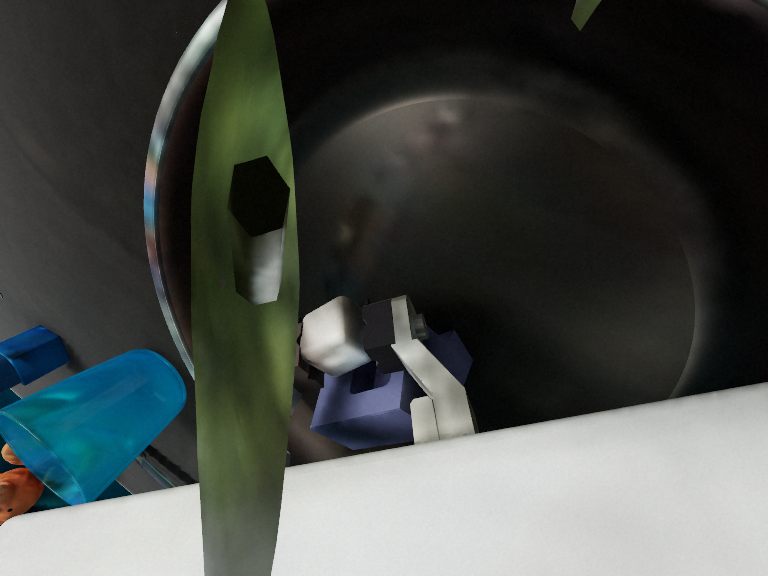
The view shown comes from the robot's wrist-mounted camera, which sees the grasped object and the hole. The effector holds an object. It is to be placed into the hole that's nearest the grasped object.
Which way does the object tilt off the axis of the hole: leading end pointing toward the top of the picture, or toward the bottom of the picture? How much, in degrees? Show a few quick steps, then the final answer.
Leading end at (356, 348)
10 mm back along its center line: (336, 335)
If it were straight, that would be at (335, 334)
The difference has a component of 0.4 px toward the bottom of the picture
At about 3.15 px/mm, that's 0.4 / 3.15 = 0.1 mm
Its back end leans asin(0.1 / 10) = 1° that way, so its leading end points toward the top of the picture
So: 1° up
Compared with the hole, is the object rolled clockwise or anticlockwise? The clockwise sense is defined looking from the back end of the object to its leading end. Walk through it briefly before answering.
Across its leading end, its midline runs from (337, 358) to (377, 338)
Matched to the hole, that would run from (337, 354) to (377, 342)
So it's rolled about 10° anticlockwise
So: Anticlockwise
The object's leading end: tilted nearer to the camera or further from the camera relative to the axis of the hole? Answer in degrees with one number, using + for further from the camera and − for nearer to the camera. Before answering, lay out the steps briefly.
If it were straight, the object would be seen about 57° from end-on
It's seen about 50° from end-on
Its back end leans 57 - 50 = 7° nearer to the camera, so its leading end points further from the camera
So: +7
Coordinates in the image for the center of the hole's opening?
(372, 365)
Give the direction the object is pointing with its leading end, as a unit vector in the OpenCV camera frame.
[0.60, 0.52, 0.61]
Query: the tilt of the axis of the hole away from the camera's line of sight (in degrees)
54
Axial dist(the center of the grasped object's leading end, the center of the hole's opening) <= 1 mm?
No
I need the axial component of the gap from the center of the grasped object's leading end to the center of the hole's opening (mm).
9.0
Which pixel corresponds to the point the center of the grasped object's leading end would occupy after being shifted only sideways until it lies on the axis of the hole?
(354, 352)
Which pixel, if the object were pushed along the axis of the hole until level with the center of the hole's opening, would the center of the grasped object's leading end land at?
(374, 361)
